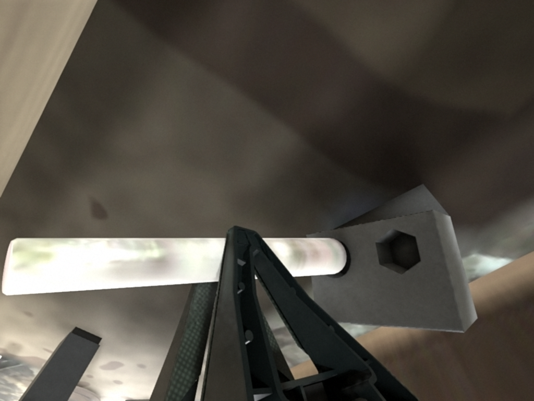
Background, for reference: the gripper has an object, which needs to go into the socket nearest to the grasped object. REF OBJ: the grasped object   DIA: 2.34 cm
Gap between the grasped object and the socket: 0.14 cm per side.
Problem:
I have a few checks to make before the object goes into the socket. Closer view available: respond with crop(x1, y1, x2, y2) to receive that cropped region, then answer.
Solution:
crop(240, 180, 360, 300)
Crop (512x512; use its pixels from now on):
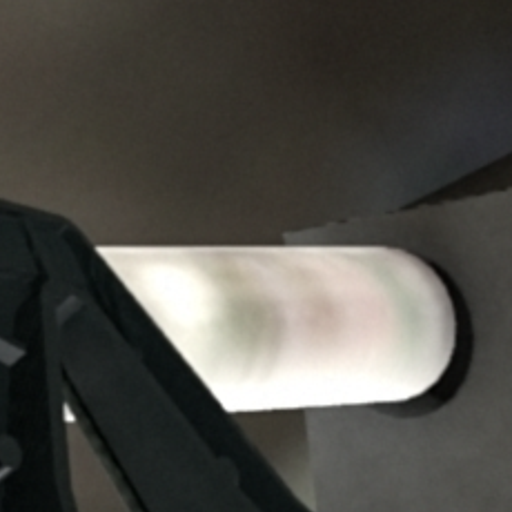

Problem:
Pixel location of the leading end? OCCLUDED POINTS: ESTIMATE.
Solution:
(386, 322)

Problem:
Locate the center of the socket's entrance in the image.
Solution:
(397, 332)

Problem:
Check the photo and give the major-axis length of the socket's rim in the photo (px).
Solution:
171 px

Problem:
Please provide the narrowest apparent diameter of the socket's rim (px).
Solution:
145 px

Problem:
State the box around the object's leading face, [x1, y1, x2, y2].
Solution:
[322, 247, 457, 399]

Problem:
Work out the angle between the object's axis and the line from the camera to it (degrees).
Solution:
28.1 deg

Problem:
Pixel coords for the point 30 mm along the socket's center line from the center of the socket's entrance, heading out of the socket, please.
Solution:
(283, 336)

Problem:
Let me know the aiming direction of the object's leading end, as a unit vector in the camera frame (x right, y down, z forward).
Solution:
[0.66, 0.14, 0.74]

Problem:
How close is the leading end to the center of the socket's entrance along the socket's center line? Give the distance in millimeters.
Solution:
2 mm

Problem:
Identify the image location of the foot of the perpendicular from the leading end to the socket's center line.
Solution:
(388, 333)

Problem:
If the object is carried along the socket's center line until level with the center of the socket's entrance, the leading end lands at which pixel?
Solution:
(395, 322)

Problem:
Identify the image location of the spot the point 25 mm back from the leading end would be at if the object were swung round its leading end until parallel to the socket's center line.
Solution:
(292, 324)

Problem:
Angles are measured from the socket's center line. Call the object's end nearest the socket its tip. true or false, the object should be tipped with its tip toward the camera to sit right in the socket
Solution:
true

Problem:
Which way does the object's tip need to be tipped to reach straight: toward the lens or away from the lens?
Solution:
Toward the lens, by 3.7°.

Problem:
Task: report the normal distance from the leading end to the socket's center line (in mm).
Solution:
2 mm
